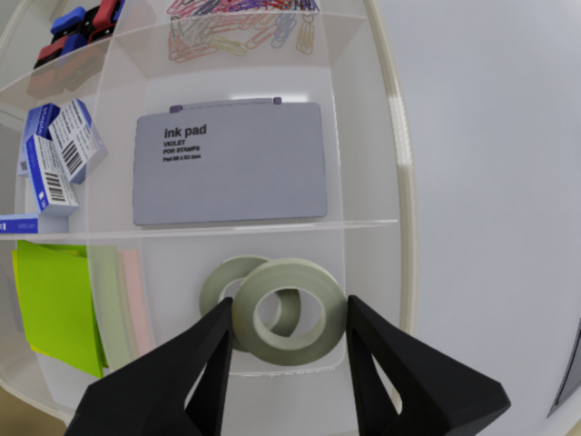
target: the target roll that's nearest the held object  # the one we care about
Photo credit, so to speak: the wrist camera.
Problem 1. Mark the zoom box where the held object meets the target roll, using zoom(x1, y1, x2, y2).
zoom(160, 166, 430, 436)
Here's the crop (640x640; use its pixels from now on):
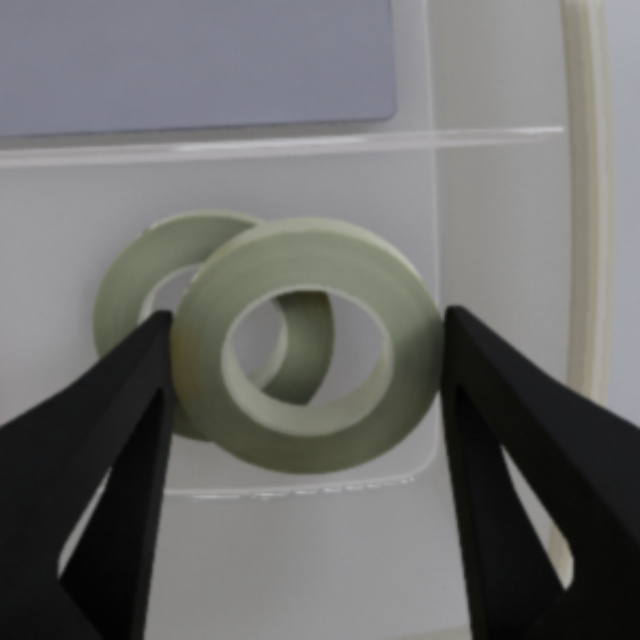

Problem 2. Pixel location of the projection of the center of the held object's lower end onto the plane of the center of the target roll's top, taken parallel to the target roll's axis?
[304, 331]

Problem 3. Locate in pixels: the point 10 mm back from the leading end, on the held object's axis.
[307, 364]

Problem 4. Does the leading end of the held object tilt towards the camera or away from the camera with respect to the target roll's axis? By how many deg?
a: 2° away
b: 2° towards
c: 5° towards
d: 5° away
c

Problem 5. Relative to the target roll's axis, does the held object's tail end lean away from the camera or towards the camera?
away

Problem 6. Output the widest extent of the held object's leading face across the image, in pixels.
257 px

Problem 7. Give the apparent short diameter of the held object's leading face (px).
231 px

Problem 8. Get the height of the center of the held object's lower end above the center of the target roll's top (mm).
6.8 mm

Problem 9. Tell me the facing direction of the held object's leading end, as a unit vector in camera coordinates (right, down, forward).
[-0.01, -0.07, 1.00]

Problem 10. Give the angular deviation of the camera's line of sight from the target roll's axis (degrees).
19°

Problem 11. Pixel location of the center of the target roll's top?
[212, 336]

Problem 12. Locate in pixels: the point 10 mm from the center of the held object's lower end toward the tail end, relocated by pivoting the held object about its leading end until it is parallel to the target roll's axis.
[311, 360]

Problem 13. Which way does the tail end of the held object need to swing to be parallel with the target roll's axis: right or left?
right

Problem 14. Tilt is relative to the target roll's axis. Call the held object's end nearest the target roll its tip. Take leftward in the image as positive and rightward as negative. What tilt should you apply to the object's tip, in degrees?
3°

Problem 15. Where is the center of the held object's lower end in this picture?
[307, 342]

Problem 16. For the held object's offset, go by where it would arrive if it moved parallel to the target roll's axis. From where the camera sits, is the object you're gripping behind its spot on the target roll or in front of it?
In front

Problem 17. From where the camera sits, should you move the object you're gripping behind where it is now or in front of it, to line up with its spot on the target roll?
Behind

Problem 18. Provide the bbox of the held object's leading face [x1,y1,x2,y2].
[178, 216, 434, 448]
